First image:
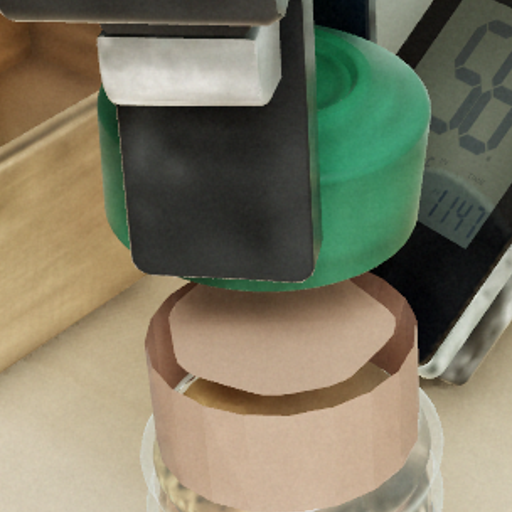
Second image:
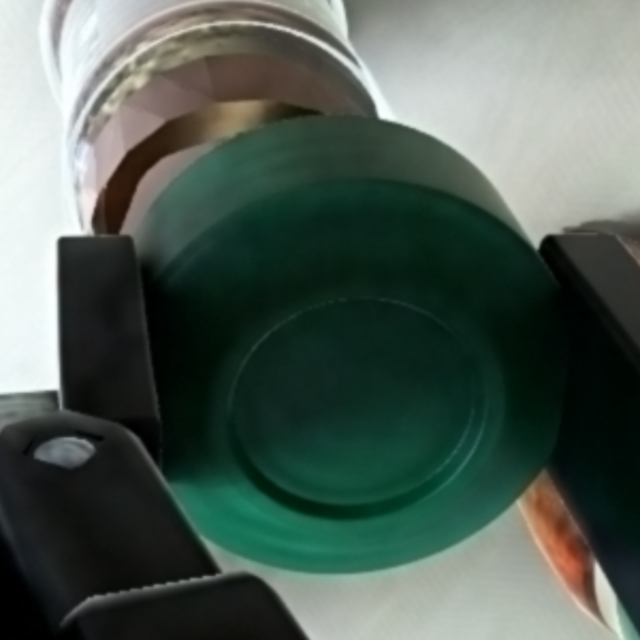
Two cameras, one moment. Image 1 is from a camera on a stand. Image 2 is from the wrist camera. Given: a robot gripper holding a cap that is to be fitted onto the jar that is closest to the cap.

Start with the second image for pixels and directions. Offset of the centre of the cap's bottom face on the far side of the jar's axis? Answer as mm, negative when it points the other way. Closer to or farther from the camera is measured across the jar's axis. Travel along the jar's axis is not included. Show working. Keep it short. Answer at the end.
The second image: leading end at (322, 299), jar at (248, 258)
The first image: leading end at (261, 203), jar at (277, 323)
Let g be the gap along the axis, d the offset away from the second image's camera, and s the offset to the right in the second image
s ≈ 5.9 mm
In the second image it looks 5.6 mm out along the axis: 0.42 g + 0.91 d - 0.03 s = 5.6
In the first image it looks 15.5 mm out along the axis: 0.81 g + 0.05 d + 0.58 s = 15.5
Solving: g = 14.9 mm, d = -0.5 mm
=> -0.5
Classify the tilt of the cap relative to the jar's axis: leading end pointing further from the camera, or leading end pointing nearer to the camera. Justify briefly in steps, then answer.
Leading end at (322, 299)
10 mm back along its center line: (338, 354)
If it were straight, that would be at (338, 346)
The difference has a component of 8.4 px further from the camera
At about 9.73 px/mm, that's 8.4 / 9.73 = 0.9 mm
Its back end leans asin(0.9 / 10) = 5° that way, so its leading end points nearer to the camera
=> nearer
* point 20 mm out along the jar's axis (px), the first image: (268, 193)
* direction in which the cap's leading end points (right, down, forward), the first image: [-0.01, 0.82, 0.57]
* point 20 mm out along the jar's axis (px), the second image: (271, 344)
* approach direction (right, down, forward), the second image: [-0.01, -0.27, 0.96]
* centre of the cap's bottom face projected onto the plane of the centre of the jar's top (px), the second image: (301, 238)
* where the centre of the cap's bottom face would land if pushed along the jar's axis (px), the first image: (268, 298)
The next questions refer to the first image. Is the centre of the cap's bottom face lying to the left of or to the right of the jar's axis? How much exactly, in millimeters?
left, 1.0 mm
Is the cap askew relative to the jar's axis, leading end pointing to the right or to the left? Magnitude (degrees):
left, 5°
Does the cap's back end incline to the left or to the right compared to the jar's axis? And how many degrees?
right, 5°
